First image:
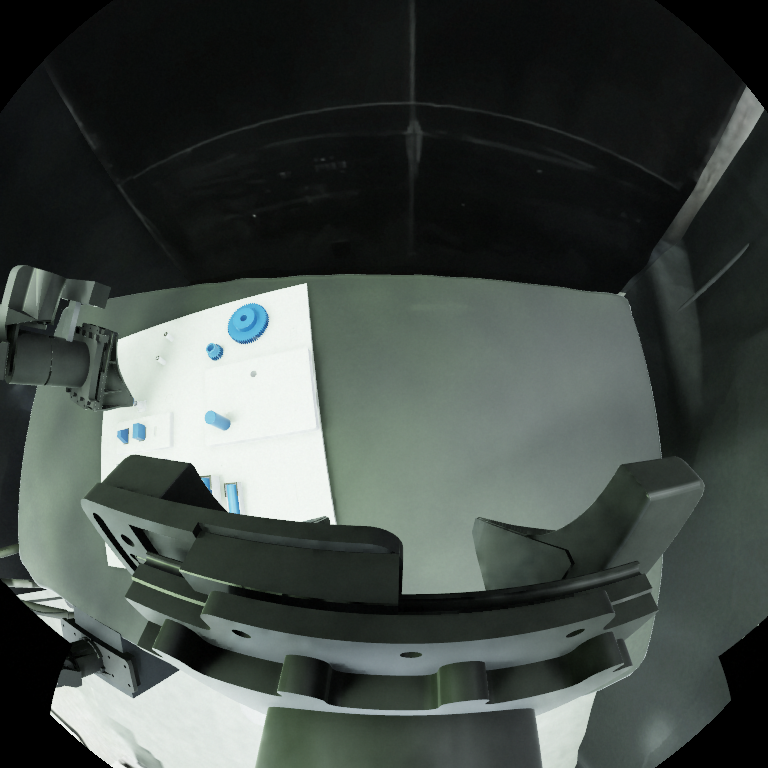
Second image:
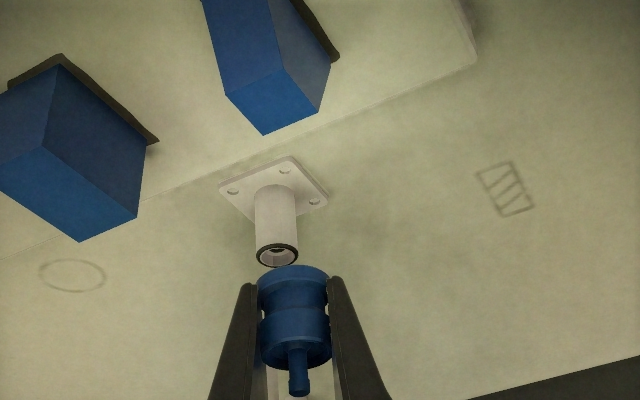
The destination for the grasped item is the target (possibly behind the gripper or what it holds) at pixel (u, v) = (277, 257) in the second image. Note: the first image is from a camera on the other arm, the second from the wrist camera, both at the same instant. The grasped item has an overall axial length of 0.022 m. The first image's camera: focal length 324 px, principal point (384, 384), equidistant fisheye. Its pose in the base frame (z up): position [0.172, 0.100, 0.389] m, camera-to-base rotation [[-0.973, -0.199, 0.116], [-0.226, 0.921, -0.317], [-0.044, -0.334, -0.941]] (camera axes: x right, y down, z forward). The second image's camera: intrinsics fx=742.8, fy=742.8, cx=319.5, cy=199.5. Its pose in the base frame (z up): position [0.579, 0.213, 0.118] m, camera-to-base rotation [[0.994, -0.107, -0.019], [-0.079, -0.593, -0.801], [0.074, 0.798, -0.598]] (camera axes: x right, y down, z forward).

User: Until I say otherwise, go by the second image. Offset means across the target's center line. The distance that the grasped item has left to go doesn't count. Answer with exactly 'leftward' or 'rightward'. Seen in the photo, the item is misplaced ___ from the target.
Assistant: rightward
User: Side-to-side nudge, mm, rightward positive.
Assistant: -3 mm
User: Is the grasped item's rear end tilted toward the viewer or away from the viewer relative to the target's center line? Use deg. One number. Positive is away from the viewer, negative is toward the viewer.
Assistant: -1
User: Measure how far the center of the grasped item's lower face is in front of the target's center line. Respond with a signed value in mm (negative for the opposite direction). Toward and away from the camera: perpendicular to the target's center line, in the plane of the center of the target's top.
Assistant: 0
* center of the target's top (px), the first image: (135, 403)
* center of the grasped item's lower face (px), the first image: (131, 401)
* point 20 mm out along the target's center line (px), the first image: (126, 399)
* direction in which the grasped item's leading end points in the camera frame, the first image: [0.05, 0.32, 0.95]
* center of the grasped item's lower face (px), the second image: (292, 283)
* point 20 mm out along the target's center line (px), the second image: (281, 350)
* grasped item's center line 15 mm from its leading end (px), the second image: (297, 355)
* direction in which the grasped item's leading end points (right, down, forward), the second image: [-0.08, -0.79, 0.61]
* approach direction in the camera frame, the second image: [-0.07, -0.80, 0.60]
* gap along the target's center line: 6 mm
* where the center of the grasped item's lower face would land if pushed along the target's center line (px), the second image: (291, 255)
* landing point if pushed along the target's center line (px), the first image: (134, 403)
